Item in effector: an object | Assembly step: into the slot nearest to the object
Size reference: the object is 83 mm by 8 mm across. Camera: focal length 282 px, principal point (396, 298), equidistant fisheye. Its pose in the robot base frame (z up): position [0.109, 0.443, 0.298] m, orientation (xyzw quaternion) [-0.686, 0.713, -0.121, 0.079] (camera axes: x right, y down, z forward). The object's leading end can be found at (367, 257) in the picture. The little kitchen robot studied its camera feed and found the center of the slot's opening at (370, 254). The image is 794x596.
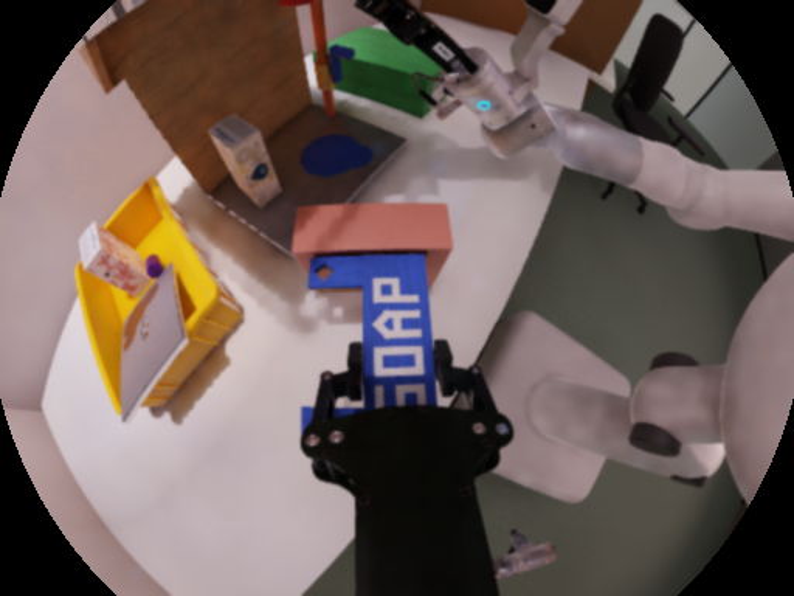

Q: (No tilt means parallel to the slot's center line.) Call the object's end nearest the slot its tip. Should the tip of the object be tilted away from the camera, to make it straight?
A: No
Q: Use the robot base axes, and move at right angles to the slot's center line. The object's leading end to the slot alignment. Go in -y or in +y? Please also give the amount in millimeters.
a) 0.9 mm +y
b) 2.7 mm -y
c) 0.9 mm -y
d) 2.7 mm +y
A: b
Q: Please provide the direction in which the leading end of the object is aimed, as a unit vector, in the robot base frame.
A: [0.99, -0.01, -0.12]
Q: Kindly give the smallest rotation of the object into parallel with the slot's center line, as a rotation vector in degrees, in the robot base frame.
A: [0, -7, 1]
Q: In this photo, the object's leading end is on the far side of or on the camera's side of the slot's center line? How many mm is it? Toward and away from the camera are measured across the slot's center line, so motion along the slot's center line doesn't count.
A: Can't tell exactly from this view: probably between 6.0 mm to the camera's side and 5.0 mm to the far side. A closer look or another angle would help.
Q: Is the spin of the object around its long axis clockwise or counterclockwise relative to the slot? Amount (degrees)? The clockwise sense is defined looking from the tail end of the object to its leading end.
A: counterclockwise, 1 degree
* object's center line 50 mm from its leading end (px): (367, 323)
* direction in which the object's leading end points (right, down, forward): [-0.04, -0.92, 0.39]
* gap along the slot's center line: 3.0 mm
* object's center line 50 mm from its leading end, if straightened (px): (368, 325)
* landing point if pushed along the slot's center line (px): (367, 253)
